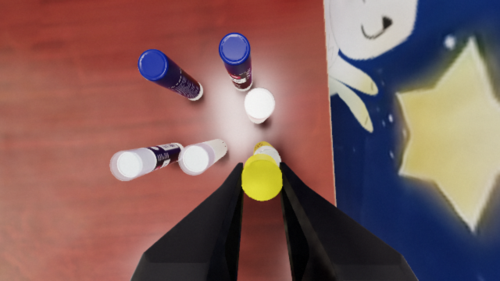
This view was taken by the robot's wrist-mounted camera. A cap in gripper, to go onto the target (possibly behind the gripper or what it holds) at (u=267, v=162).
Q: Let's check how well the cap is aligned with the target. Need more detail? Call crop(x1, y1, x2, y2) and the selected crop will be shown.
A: crop(200, 110, 300, 210)
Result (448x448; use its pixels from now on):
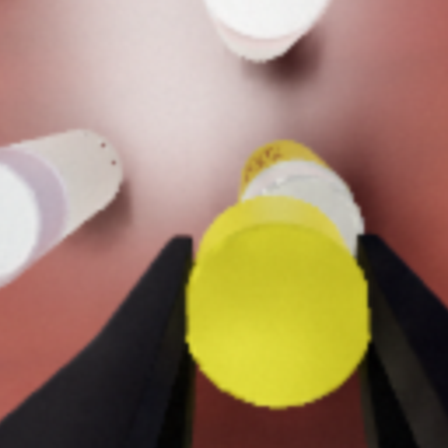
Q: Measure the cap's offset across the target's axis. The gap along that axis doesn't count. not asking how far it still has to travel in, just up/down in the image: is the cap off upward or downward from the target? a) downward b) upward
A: a
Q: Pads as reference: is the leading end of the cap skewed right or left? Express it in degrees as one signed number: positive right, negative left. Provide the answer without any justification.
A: 0
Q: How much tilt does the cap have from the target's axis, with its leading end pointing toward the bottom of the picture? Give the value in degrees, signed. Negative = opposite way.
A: -1
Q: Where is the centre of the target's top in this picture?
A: (303, 235)
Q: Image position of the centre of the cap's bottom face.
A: (272, 270)
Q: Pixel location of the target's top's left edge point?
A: (242, 235)
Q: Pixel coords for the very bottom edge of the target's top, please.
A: (303, 296)
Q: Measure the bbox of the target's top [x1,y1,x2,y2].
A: [242, 175, 364, 295]
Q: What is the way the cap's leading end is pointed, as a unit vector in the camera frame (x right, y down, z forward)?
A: [0.04, -0.08, 1.00]
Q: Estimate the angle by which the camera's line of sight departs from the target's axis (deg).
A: 11
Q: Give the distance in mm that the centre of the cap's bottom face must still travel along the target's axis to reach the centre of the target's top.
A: Unclear from nearly end-on: probably 13 to 29 mm. A look from the side would settle it.
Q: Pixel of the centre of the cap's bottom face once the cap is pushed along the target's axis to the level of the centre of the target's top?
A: (270, 249)
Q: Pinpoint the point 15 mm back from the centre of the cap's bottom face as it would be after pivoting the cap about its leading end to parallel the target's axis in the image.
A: (276, 294)
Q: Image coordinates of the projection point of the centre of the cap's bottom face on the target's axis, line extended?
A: (311, 254)
